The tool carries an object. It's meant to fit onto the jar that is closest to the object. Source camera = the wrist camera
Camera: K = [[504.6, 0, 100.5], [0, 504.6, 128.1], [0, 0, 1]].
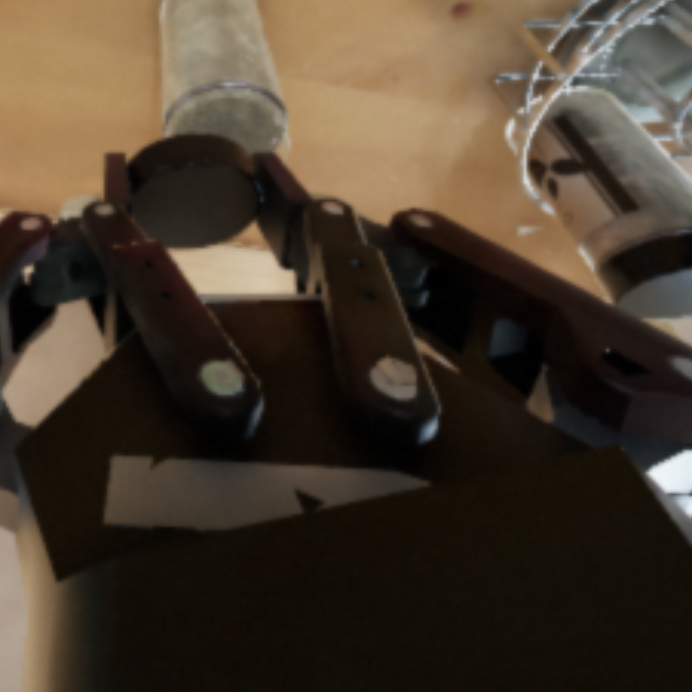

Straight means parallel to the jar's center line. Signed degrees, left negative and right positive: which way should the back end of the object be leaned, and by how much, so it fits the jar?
-6°
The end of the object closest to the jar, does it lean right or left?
It leans left.
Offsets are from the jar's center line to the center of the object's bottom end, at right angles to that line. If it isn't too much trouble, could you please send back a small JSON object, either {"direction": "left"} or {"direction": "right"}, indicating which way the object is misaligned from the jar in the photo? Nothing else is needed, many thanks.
{"direction": "left"}
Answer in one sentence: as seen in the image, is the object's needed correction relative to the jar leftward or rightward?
Its needed correction is rightward.
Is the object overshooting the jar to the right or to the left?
left
